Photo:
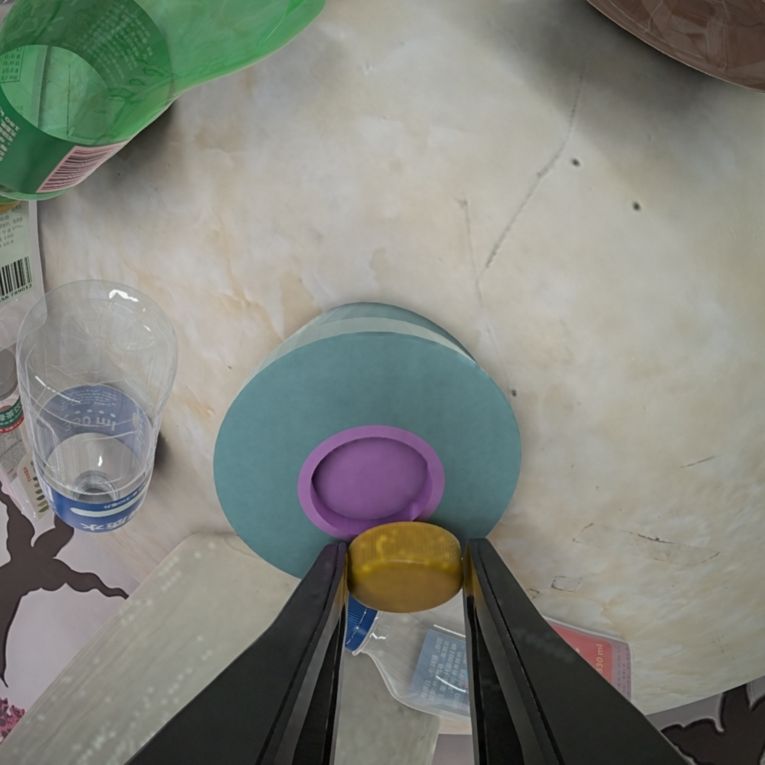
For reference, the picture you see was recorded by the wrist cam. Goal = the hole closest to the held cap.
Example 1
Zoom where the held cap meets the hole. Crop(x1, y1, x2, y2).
crop(270, 410, 540, 680)
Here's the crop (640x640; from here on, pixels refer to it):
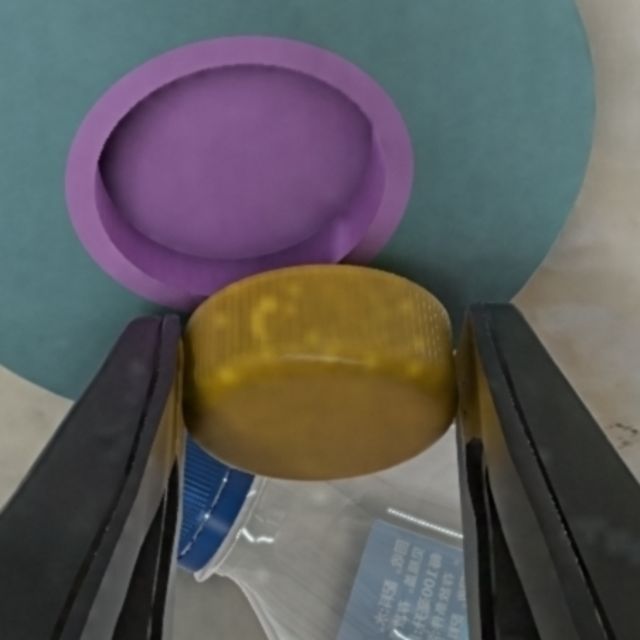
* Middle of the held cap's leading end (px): (317, 344)
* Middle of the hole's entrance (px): (241, 191)
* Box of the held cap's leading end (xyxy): [184, 263, 450, 408]
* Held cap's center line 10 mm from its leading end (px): (321, 420)
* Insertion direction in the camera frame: [-0.11, -0.36, 0.93]
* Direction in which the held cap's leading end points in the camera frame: [0.00, -0.51, 0.86]
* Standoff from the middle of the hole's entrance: 6.3 mm
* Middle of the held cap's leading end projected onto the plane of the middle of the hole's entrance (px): (309, 306)
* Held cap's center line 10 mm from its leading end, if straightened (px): (332, 410)
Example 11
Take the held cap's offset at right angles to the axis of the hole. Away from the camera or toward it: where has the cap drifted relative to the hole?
Away from it
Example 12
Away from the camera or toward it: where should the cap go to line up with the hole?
Toward it
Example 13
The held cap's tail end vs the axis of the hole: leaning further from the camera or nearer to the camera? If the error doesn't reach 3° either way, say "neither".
Further
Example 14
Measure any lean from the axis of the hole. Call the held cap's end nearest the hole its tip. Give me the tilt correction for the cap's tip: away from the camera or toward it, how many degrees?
Away from the camera, 9°
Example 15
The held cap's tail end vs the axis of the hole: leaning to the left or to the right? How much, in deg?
Left, 8°
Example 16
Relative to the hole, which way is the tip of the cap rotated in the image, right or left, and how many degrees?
Right, 8 degrees
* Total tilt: 12°
